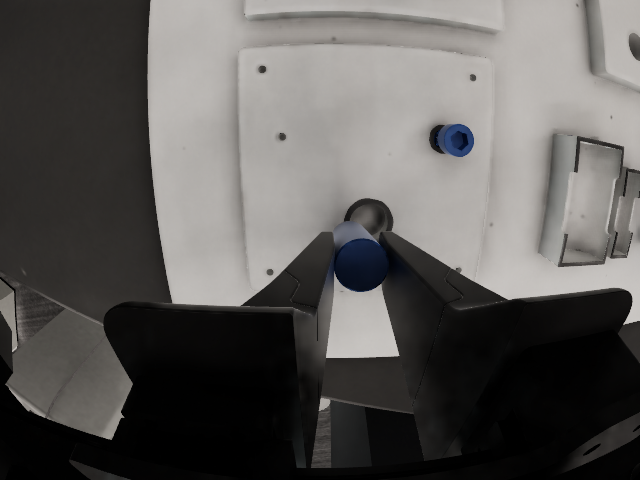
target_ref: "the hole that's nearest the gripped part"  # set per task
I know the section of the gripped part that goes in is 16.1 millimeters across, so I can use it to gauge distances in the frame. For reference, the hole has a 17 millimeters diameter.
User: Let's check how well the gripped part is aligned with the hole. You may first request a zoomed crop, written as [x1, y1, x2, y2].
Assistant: [240, 150, 430, 340]
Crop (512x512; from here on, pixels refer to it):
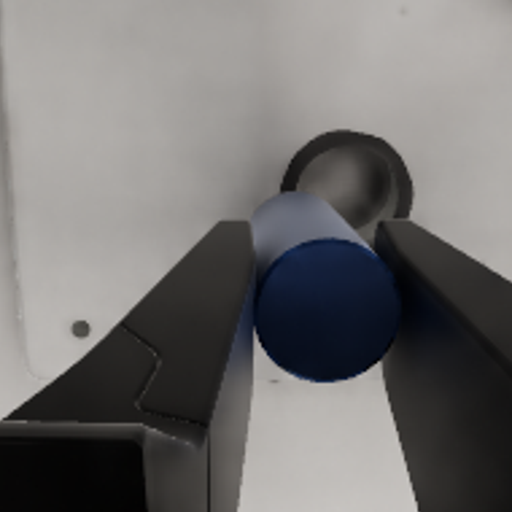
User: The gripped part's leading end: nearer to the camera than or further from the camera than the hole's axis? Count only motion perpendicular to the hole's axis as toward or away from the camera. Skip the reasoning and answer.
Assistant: further
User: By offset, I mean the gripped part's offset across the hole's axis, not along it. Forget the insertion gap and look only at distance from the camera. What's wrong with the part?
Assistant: Too far from the camera.
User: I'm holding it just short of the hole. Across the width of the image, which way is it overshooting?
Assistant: To the left.
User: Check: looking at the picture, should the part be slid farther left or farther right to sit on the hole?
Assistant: Farther right
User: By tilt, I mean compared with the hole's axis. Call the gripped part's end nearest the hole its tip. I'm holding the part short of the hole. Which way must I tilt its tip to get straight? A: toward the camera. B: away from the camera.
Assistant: A
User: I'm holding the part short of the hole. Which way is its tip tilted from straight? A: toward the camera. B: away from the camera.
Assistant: B
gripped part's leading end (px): [294, 240]
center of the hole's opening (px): [347, 197]
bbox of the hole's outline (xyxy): [295, 145, 399, 247]
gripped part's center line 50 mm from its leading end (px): [328, 311]
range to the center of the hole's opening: 14.5 cm
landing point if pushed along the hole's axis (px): [293, 235]
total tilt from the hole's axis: 10 degrees
